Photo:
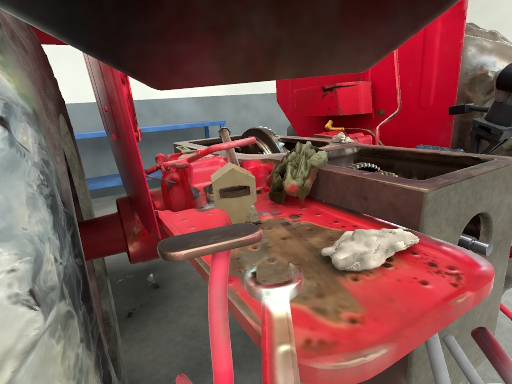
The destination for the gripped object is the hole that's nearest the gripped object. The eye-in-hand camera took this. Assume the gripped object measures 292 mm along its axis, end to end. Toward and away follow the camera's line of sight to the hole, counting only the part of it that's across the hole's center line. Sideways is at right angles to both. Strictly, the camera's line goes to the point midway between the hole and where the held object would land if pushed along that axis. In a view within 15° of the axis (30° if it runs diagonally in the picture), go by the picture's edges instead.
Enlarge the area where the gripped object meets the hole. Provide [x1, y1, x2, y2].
[120, 74, 430, 384]
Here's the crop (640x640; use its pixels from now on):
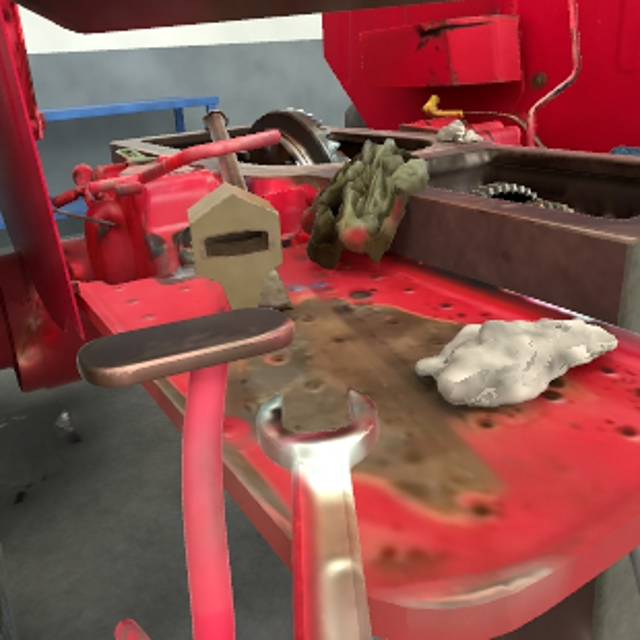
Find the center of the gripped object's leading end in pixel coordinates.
(315, 397)
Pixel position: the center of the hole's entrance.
(237, 243)
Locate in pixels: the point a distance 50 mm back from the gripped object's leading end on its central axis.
(323, 514)
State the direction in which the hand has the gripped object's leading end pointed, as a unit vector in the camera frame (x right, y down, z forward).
[0.02, -0.30, 0.95]
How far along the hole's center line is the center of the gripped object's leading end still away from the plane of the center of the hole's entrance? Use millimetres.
Unclear at this size: about 198 to 237 mm. A closer look would help.
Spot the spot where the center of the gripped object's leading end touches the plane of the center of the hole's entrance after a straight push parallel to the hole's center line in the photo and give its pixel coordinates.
(240, 237)
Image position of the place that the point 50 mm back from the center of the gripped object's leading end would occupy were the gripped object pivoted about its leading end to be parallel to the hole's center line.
(365, 504)
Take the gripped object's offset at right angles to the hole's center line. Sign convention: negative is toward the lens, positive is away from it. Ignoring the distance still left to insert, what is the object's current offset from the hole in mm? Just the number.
-3
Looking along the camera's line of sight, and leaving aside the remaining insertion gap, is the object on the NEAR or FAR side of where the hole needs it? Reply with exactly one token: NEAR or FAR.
NEAR
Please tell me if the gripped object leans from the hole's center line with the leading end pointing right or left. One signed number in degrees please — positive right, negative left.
11
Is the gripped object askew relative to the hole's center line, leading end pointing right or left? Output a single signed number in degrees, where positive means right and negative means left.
11
